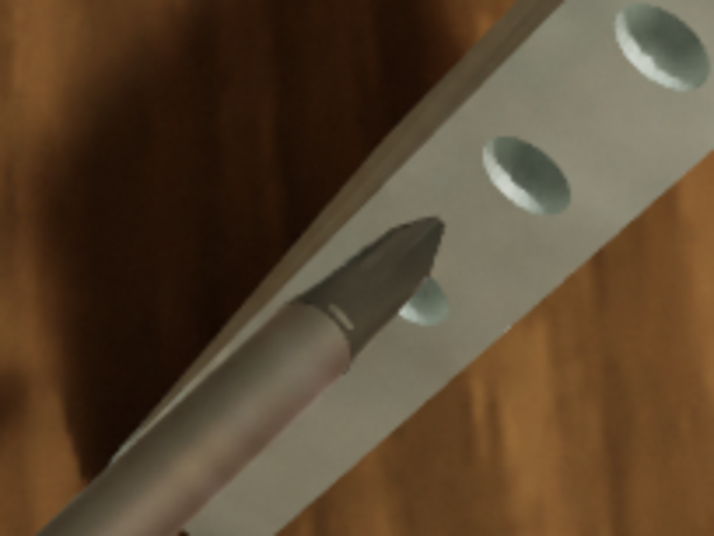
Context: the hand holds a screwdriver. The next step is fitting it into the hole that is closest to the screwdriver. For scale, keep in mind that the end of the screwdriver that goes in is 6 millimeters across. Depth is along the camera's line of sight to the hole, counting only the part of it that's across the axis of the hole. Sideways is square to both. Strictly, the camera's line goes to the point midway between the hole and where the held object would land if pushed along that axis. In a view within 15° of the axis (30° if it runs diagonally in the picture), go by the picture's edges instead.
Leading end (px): x=438, y=222

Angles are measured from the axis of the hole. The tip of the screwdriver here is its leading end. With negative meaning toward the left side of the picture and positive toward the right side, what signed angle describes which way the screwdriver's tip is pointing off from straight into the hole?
+5.4°

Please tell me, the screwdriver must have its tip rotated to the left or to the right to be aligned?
To the left.
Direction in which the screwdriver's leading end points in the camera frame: [0.49, -0.52, 0.70]
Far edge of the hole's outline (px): x=508, y=197
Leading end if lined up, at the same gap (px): x=479, y=233
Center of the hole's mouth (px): x=526, y=175
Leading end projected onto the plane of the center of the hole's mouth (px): x=485, y=165

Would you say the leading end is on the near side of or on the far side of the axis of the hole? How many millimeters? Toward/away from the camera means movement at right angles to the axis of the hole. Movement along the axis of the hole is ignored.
2.2 mm to the far side

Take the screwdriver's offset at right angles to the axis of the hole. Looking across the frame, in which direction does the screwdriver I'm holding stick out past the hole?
To the left.

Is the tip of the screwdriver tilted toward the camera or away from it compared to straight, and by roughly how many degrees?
Away from the camera, 9.9°

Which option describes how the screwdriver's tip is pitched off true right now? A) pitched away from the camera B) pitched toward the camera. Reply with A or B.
A

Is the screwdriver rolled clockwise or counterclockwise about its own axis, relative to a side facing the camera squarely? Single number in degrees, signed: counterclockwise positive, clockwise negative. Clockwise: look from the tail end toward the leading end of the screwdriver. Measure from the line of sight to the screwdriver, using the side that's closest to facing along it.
-6.0
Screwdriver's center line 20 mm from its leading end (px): x=267, y=382
